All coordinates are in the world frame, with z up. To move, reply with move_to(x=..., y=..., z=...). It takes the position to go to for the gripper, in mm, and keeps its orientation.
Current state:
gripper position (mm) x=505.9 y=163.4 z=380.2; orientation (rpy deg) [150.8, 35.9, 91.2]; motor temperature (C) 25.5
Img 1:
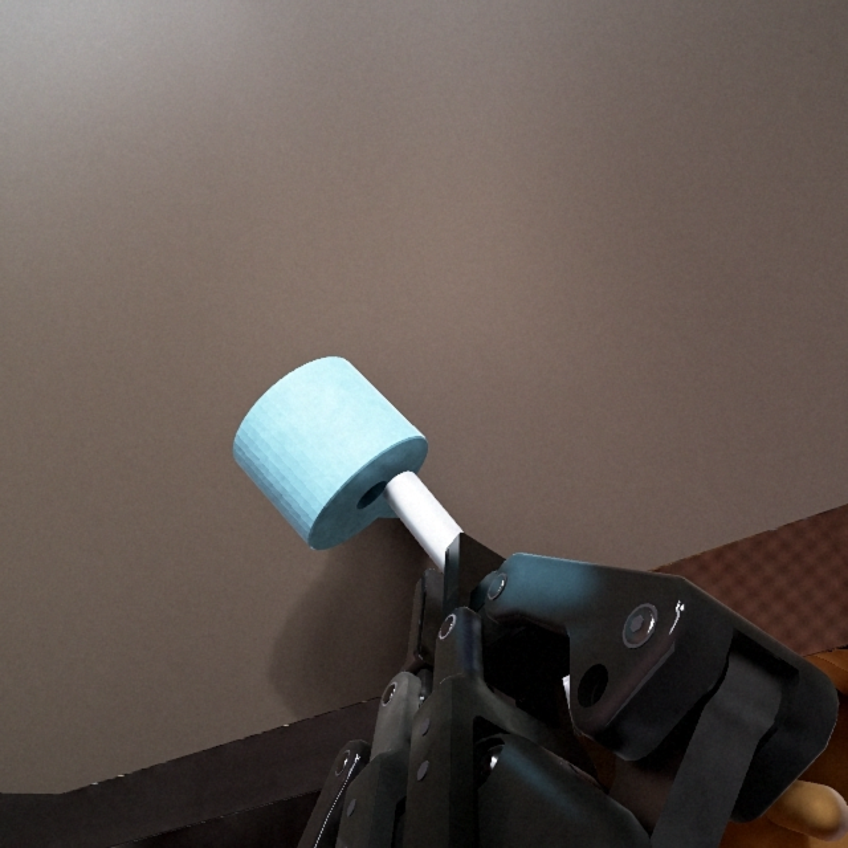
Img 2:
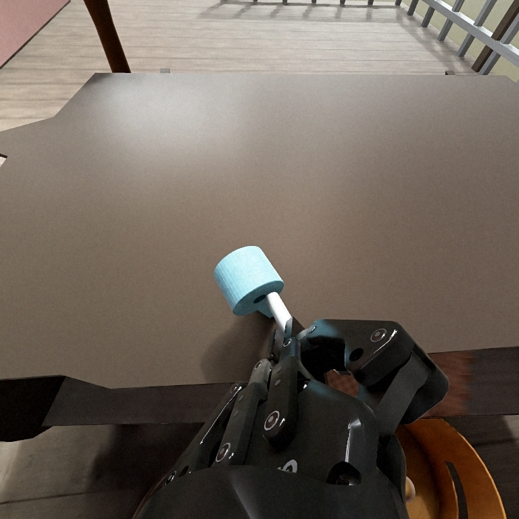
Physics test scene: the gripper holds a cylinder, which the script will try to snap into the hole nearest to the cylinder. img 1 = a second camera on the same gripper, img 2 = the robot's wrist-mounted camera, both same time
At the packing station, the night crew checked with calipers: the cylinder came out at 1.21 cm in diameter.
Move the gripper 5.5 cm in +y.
move_to(x=505.9, y=218.4, z=380.2)
